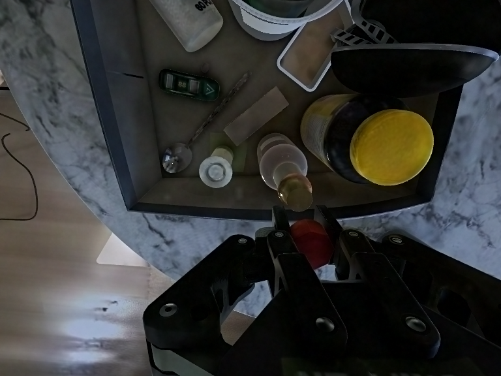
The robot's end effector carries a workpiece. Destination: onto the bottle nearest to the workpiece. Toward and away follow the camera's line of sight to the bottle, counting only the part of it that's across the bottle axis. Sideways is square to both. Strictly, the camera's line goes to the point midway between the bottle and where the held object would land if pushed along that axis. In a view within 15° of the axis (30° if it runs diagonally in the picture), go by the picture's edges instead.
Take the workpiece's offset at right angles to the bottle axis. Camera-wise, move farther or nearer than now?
Nearer
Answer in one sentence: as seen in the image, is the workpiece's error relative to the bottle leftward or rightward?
Its error is leftward.
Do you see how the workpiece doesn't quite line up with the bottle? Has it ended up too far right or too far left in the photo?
It's ended up too far left.
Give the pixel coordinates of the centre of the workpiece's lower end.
(305, 237)
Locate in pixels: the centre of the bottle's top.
(299, 200)
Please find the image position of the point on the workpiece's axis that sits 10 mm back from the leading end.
(309, 246)
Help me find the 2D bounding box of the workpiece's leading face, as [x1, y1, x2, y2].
[285, 219, 325, 254]
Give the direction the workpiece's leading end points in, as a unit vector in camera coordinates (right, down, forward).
[-0.01, -0.32, 0.95]
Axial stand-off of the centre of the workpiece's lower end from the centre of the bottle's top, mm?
34.4 mm
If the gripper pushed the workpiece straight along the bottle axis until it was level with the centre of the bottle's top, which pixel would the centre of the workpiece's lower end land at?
(295, 212)
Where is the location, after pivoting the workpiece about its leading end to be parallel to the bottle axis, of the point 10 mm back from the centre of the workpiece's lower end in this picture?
(309, 247)
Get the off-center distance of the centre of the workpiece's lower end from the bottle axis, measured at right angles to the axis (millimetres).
9.6 mm
